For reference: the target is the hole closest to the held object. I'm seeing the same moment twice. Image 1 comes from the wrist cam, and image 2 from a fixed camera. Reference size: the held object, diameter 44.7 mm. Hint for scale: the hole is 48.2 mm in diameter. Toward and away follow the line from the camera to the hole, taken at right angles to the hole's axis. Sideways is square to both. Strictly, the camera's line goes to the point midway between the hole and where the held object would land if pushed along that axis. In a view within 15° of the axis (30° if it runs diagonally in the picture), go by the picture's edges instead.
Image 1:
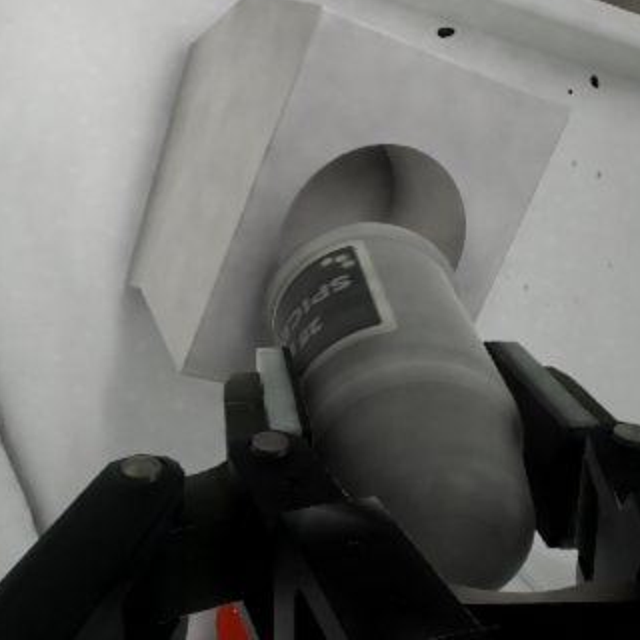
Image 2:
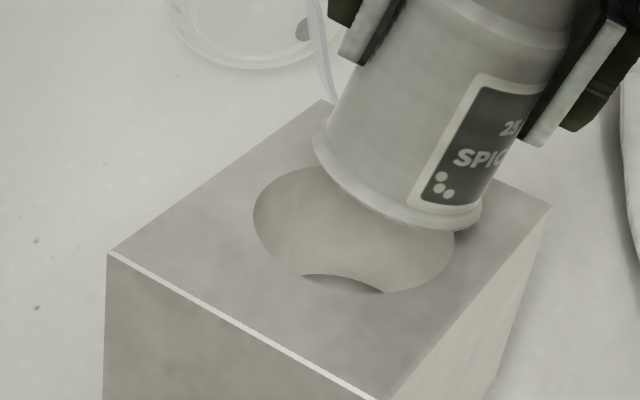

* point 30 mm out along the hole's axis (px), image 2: (376,118)
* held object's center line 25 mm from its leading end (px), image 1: (381,371)
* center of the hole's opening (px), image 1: (374,244)

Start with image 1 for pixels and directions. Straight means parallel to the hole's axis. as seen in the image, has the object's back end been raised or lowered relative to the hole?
it's been lowered.

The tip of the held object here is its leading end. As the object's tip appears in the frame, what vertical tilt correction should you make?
Tip tilted down
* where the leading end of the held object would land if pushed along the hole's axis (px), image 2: (388,201)
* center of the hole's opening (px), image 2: (354,224)
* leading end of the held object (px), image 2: (394,176)
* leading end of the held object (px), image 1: (359,307)
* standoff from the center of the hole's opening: 7.6 mm
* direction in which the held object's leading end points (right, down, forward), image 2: [-0.39, 0.77, 0.50]

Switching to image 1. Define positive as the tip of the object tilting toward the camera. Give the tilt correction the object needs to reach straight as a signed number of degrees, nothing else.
6

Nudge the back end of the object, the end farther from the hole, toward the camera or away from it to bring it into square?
Away from it

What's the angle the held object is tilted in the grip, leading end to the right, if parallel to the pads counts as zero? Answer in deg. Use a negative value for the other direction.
0
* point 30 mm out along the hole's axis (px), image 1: (439,293)
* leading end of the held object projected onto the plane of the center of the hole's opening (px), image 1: (345,294)
